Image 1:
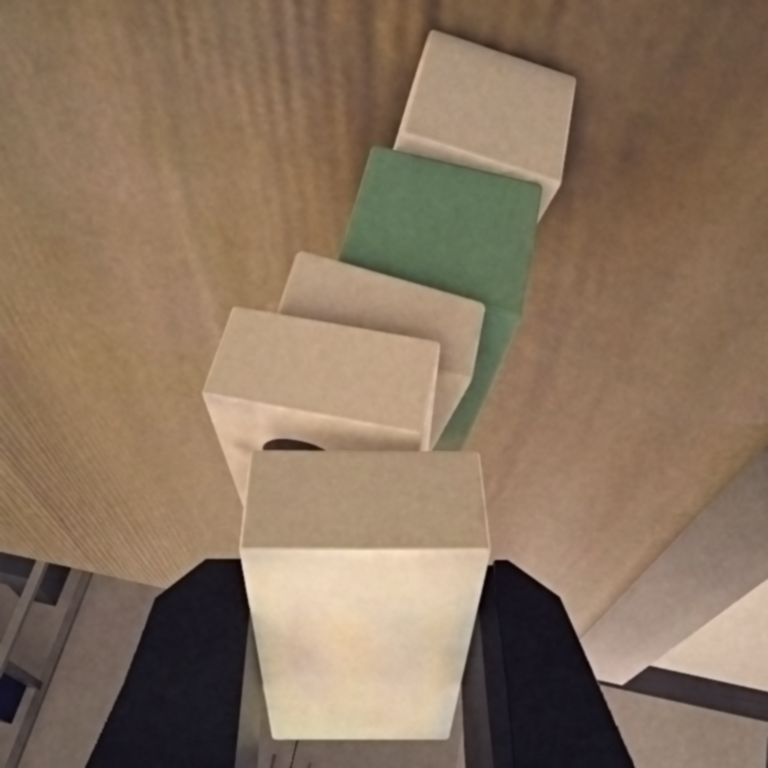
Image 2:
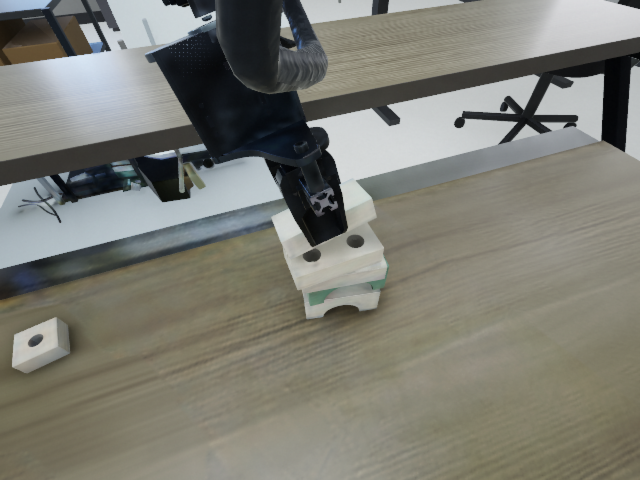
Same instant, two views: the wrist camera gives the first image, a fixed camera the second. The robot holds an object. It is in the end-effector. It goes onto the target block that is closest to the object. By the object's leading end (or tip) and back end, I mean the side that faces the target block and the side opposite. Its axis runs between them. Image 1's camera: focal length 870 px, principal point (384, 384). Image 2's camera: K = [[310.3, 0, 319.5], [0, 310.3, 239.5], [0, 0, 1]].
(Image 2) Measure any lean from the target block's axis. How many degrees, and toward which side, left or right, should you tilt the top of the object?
16 degrees, right
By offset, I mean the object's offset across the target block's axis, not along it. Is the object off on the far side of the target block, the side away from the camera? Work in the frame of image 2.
Yes
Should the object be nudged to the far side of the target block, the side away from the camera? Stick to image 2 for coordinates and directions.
No
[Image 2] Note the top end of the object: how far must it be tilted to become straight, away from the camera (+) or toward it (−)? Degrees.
-7°
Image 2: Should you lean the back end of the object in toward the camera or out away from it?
toward
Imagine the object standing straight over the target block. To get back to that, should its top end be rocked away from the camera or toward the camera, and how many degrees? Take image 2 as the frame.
Toward the camera, 7 degrees.
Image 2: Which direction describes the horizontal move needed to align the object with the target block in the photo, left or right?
Right
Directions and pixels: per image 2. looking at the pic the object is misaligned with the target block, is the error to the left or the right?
to the left
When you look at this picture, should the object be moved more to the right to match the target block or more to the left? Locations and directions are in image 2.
right
